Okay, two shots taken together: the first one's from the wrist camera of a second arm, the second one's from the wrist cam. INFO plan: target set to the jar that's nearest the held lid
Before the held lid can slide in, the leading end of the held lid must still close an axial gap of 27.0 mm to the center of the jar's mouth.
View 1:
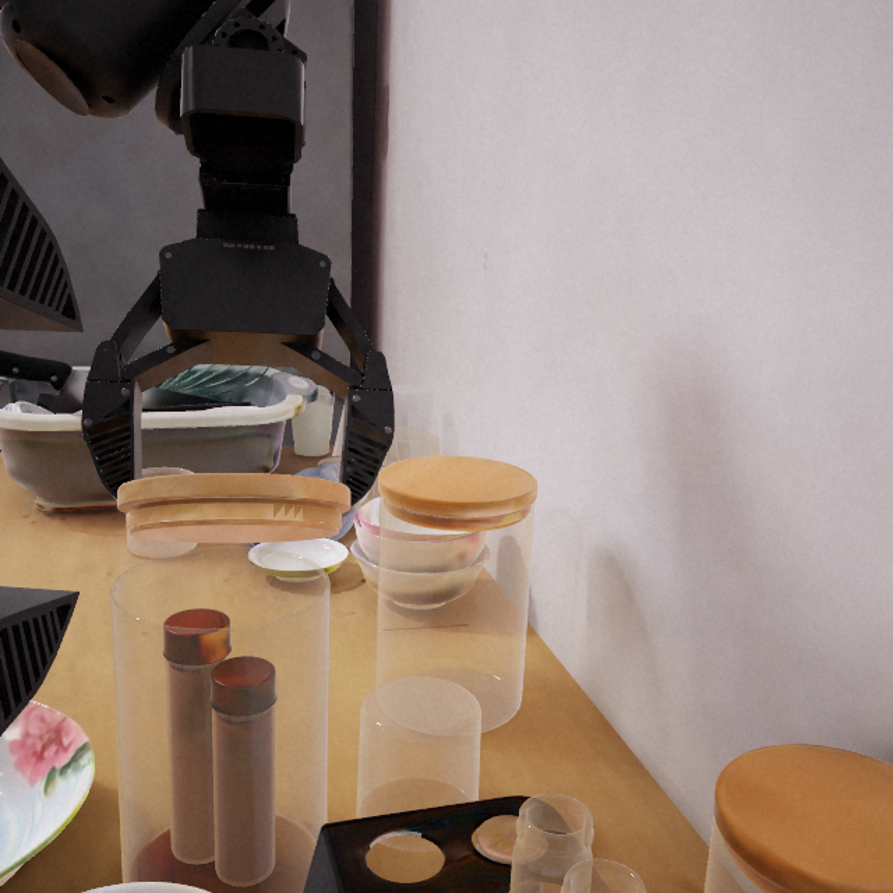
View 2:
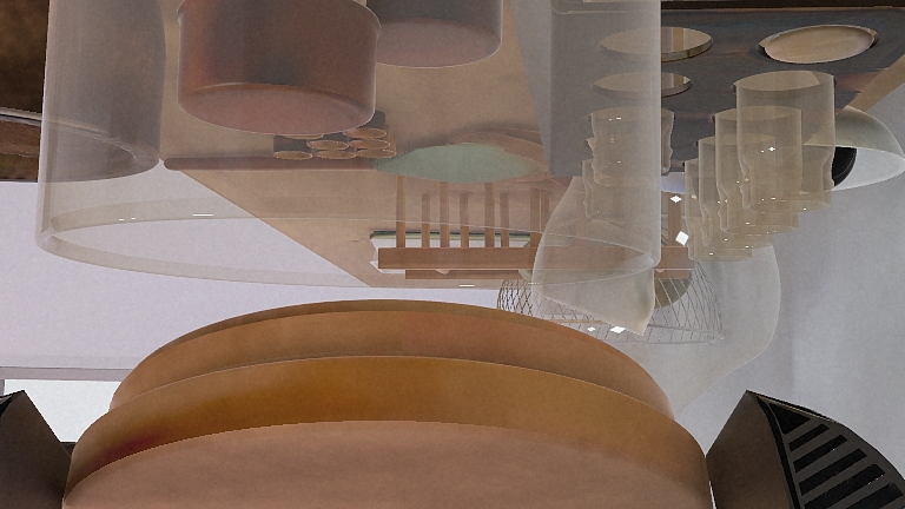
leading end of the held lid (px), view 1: (236,534)
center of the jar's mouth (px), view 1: (222,583)
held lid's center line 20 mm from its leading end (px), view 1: (237,490)
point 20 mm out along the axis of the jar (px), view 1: (221,542)
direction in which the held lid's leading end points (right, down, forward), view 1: [0.02, 0.98, -0.18]
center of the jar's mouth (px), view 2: (356,261)
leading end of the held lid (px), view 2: (395,425)
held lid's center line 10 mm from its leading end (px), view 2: (394,482)
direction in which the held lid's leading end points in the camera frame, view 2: [-0.01, -0.85, 0.52]
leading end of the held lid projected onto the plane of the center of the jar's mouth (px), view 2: (399,268)
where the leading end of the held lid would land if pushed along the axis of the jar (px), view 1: (237,591)
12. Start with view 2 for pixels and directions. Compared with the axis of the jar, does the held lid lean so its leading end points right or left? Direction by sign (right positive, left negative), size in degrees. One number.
0
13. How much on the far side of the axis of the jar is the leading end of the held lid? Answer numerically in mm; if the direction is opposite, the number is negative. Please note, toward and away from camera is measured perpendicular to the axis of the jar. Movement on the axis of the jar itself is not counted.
9
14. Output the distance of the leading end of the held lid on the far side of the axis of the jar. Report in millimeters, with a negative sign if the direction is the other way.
9
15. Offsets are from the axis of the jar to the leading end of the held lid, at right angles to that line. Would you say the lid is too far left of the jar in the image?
No
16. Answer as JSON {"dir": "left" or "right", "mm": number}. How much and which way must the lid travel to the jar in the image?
{"dir": "left", "mm": 7}
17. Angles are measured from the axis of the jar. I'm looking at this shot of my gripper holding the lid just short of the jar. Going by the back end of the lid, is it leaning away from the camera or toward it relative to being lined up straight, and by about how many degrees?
Toward the camera, 25°
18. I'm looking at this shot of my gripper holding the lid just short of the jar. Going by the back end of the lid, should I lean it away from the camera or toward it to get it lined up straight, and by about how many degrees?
Away from the camera, 25°
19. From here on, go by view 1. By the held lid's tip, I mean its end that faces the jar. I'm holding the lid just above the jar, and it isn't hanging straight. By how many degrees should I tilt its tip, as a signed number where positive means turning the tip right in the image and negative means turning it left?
2°
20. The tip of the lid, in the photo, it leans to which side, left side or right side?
left
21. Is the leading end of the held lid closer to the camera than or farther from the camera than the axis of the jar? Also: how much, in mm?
closer, 10 mm
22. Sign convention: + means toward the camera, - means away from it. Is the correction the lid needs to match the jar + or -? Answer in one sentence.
The correction is -.
